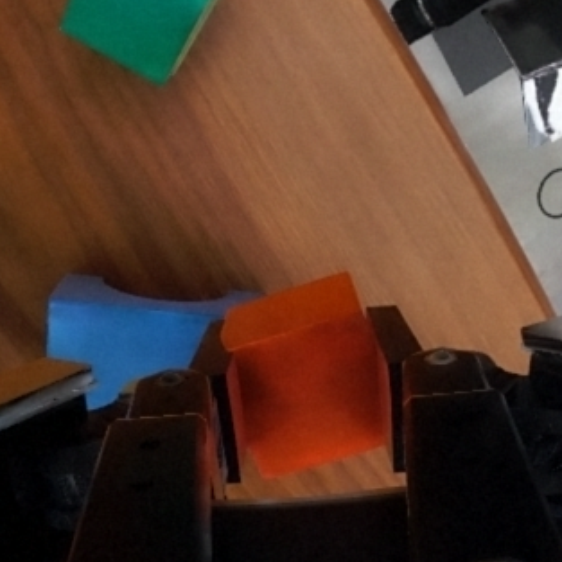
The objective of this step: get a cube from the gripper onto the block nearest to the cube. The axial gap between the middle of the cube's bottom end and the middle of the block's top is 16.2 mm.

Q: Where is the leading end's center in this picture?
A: (307, 345)
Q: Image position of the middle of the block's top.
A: (162, 365)
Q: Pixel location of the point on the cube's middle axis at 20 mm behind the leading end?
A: (308, 378)
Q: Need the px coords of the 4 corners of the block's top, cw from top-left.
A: (47, 296), (286, 319), (274, 423), (45, 404)
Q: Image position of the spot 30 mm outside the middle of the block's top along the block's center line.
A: (162, 414)
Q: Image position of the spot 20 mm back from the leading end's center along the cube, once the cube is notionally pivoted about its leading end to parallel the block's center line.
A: (327, 376)
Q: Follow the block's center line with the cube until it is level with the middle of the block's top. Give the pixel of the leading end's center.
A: (293, 325)
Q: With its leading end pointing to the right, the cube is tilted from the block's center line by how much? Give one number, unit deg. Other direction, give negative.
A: 11
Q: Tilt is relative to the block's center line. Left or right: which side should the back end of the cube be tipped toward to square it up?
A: Right
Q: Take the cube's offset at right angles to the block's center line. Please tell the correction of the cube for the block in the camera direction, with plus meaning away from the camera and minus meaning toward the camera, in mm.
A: +1.6 mm
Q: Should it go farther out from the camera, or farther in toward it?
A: Farther out from the camera, 1.6 mm.
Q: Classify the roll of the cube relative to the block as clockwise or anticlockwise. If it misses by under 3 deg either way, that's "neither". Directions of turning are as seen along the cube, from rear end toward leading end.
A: anticlockwise
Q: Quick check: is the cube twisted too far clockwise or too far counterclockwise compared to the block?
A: counterclockwise
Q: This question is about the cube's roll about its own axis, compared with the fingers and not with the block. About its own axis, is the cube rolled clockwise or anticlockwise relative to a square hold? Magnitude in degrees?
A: 13 deg anticlockwise
